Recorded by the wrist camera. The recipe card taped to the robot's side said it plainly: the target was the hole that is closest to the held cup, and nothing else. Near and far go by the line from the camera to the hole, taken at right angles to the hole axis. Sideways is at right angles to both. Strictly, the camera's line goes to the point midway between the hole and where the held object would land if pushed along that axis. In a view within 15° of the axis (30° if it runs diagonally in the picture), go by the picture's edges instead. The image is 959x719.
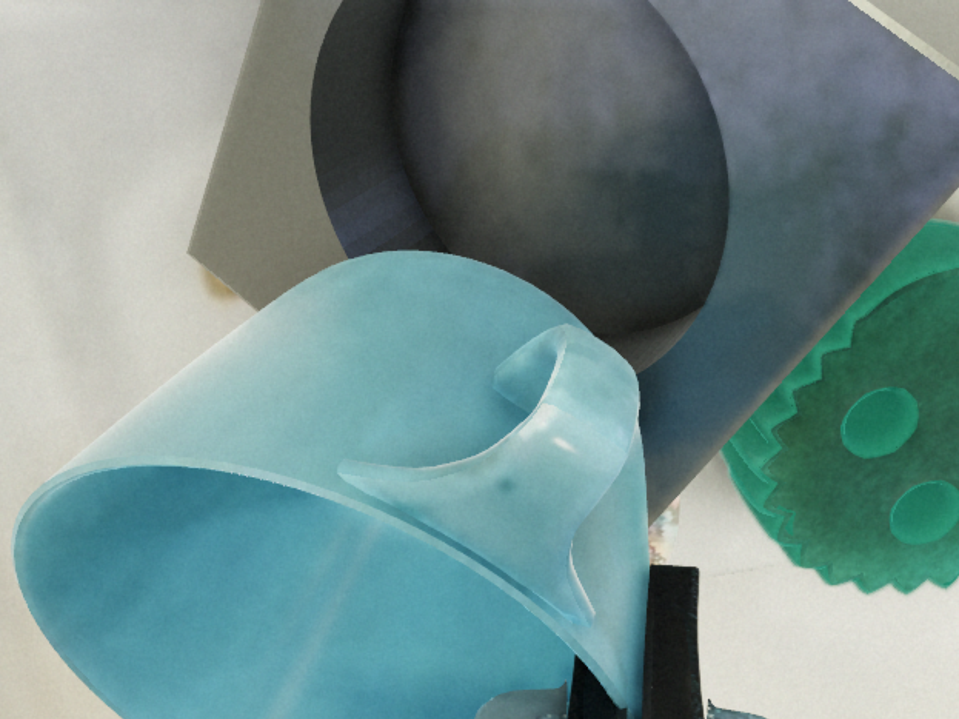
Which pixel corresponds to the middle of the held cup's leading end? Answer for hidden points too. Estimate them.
(460, 394)
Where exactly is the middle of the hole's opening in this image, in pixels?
(501, 182)
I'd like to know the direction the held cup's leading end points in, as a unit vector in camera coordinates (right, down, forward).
[0.33, -0.70, 0.64]
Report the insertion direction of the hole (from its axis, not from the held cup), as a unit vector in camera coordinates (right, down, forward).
[0.52, -0.49, 0.69]
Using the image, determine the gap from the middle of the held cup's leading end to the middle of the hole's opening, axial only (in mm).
14.1 mm
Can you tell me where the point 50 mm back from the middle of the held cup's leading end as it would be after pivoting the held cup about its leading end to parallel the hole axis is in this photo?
(287, 548)
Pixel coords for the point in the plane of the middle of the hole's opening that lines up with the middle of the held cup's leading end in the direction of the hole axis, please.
(498, 359)
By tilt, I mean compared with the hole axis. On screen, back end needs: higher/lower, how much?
Higher, 16°
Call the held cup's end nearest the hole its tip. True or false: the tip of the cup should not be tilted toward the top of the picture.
True
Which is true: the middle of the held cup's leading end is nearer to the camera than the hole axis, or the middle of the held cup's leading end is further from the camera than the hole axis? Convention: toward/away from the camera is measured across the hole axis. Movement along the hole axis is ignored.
further
